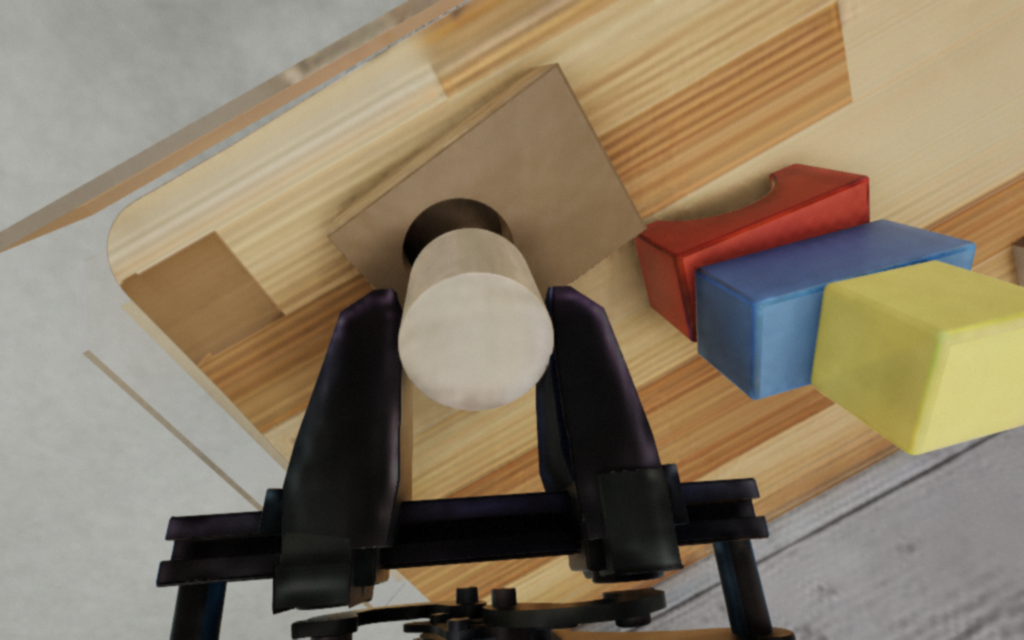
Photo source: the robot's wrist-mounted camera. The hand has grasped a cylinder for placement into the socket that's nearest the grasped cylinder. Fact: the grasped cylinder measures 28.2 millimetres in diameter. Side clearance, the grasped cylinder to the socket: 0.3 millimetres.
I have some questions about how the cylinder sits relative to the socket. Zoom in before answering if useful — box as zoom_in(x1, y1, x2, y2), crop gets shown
zoom_in(340, 120, 610, 390)
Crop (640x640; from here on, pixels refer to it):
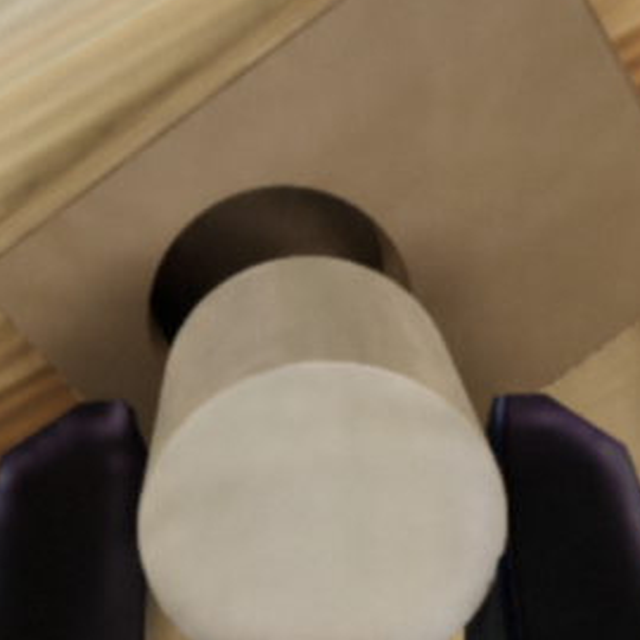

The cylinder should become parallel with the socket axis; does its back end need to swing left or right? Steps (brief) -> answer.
Leading end at (310, 395)
20 mm back along its center line: (319, 482)
If it were straight, that would be at (342, 476)
The difference has a component of 22.6 px left
At about 12.01 px/mm, that's 22.6 / 12.01 = 1.9 mm
Its back end leans asin(1.9 / 20) = 5° that way, so its leading end points right
=> Right
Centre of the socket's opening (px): (284, 320)
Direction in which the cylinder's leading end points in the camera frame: [-0.11, -0.42, 0.90]
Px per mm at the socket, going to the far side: 8.9
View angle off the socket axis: 18 degrees
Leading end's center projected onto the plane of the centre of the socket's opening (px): (291, 348)
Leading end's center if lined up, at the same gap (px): (301, 364)
